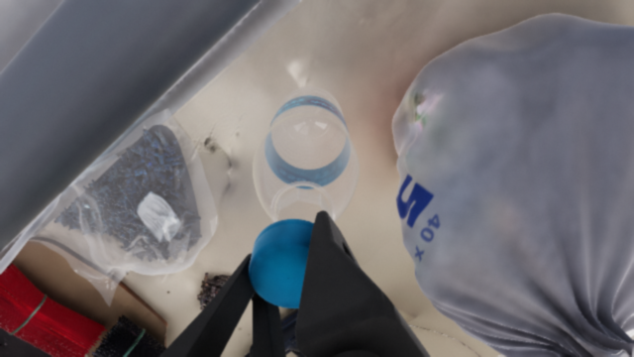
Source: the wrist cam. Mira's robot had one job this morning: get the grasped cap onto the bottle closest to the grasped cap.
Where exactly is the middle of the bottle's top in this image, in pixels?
[302, 225]
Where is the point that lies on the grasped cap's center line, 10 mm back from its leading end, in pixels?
[293, 269]
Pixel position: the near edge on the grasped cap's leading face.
[297, 218]
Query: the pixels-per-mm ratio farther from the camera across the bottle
2.0
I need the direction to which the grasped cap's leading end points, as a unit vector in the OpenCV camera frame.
[0.01, -0.46, 0.89]
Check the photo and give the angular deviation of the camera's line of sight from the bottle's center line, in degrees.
28 deg
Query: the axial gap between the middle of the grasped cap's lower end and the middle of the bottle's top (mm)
19.2 mm
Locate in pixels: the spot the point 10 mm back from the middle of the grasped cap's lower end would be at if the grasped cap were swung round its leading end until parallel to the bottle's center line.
[293, 267]
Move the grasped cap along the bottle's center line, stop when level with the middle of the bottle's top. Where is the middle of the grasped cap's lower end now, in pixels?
[297, 229]
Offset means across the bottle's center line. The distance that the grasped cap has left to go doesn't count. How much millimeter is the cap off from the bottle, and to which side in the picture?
2.1 mm to the left
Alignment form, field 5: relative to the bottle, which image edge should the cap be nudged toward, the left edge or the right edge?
Right edge
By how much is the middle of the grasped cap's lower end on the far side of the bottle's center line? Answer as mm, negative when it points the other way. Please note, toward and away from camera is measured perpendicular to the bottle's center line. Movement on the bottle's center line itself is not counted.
2.3
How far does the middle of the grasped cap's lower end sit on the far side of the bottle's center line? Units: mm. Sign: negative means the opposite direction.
2.3
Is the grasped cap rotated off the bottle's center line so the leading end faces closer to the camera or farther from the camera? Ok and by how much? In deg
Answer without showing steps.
closer, 6 deg
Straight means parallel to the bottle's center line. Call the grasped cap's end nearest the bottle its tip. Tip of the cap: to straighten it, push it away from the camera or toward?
Away
